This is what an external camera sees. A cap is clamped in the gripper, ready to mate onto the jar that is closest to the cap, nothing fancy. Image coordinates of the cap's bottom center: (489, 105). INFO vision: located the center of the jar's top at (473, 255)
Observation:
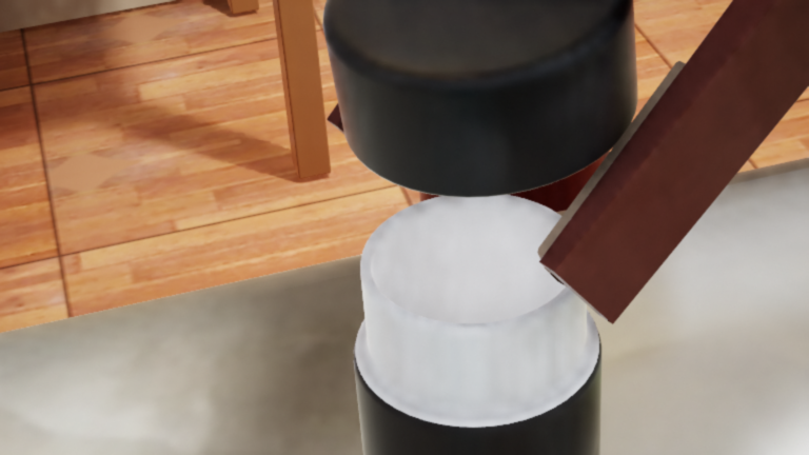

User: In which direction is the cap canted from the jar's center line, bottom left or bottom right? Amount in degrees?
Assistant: 4° right
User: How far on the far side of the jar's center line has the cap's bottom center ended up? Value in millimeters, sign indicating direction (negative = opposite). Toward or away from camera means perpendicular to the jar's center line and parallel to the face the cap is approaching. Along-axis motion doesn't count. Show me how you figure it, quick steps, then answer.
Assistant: Bottom at (489, 105), jar at (473, 255)
Gap along the axis ≈ 34.3 mm
Pushed straight on, it lands at (494, 265)
Its miss has a component of 10.2 px toward the camera
Scale that way ≈ 3.32 px/mm
Offset = 10.2 / 3.32 = 3.1 mm
So: -3.1
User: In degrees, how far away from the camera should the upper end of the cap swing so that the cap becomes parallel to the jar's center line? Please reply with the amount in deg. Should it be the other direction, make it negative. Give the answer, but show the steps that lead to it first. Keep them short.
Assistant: If it were straight, the cap would be seen about 58° from end-on
It's seen about 55° from end-on
Its upper end leans 58 - 55 = 3° toward the camera, so its bottom points away from the camera
So: 3
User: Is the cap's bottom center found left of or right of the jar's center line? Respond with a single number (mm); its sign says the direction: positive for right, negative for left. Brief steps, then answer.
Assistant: Bottom at (489, 105), jar at (473, 255)
Gap along the axis ≈ 34.3 mm
Pushed straight on, it lands at (494, 265)
Its miss has a component of 21.2 px right
Scale that way ≈ 5.46 px/mm
Offset = 21.2 / 5.46 = 3.9 mm
So: 3.9
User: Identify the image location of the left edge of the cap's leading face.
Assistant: (343, 120)
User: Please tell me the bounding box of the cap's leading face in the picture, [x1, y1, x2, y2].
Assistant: [343, 24, 638, 198]
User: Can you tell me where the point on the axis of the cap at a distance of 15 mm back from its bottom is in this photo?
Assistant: (479, 30)
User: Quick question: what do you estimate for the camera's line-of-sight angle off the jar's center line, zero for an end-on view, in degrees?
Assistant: 53
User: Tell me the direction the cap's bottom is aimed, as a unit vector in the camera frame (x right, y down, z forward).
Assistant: [0.14, 0.76, 0.63]
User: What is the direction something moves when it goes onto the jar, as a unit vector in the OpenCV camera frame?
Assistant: [0.06, 0.81, 0.59]
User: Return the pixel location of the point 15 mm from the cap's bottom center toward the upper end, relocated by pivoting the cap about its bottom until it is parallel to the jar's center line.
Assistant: (486, 27)
